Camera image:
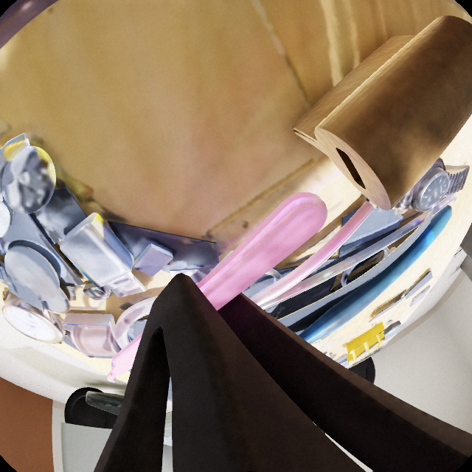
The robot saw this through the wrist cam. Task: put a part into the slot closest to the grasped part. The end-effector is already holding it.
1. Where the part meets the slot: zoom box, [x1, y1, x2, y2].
[170, 80, 440, 350]
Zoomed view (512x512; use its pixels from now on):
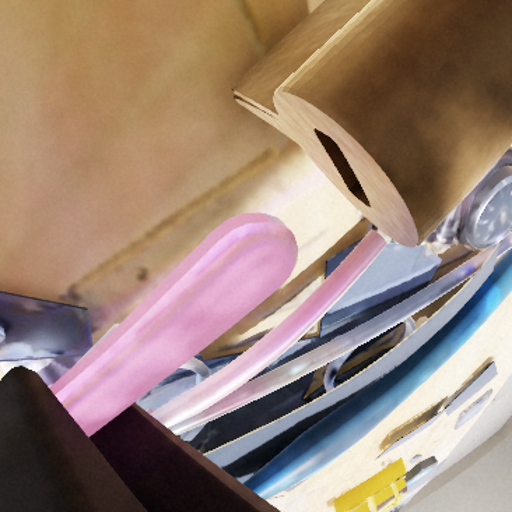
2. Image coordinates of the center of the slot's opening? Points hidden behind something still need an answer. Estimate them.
(344, 170)
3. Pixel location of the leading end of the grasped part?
(289, 227)
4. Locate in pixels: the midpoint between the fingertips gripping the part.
(43, 406)
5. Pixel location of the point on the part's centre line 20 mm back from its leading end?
(155, 344)
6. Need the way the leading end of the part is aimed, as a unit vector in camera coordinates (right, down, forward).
[0.68, -0.64, -0.36]
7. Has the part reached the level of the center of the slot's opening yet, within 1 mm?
No
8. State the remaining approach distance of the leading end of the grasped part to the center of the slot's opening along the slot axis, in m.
0.009 m
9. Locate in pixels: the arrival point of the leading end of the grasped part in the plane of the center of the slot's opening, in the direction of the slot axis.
(351, 168)
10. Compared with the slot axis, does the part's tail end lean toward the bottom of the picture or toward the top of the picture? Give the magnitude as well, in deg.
1° up
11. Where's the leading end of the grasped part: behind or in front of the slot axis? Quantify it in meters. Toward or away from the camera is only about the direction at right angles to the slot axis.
0.003 m in front
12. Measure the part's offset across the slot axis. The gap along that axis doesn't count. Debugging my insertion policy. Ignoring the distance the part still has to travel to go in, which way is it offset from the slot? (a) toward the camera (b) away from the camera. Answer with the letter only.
a
